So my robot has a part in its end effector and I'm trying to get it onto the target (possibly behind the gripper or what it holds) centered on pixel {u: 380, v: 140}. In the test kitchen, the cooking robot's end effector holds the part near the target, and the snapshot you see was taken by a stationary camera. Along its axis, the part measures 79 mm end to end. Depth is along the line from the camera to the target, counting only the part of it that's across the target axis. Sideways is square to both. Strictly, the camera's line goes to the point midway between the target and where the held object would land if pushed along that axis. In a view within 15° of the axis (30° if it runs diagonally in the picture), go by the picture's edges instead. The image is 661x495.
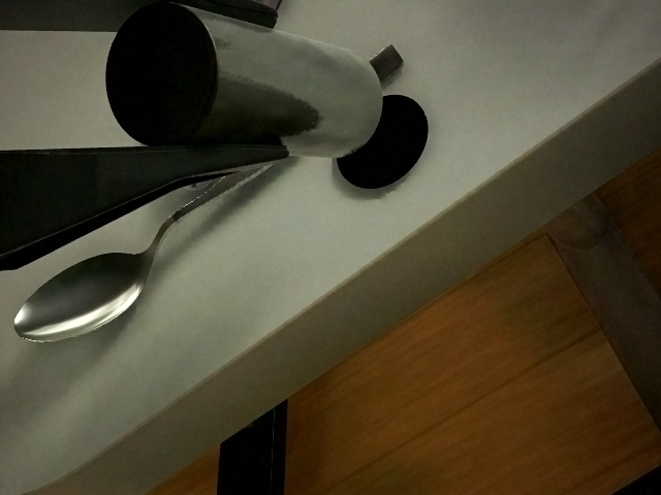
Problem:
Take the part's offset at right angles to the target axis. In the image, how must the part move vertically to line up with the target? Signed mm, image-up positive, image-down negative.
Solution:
+1.2 mm
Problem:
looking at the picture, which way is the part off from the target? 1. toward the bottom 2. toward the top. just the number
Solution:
1
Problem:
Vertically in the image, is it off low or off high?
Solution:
Low
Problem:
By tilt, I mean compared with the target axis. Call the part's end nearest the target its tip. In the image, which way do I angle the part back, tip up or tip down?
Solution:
Tip down
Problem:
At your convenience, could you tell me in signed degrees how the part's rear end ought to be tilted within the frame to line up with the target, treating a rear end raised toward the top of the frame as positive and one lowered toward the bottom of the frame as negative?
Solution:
+16°
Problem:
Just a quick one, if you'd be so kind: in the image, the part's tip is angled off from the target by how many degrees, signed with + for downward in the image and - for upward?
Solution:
-16°
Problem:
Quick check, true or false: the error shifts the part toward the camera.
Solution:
True
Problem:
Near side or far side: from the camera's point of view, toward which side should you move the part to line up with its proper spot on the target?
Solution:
Far side
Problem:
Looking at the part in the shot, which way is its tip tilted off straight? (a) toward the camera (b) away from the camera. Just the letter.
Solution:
b
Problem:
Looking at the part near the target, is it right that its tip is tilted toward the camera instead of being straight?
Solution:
No
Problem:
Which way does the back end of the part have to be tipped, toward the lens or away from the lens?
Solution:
Away from the lens
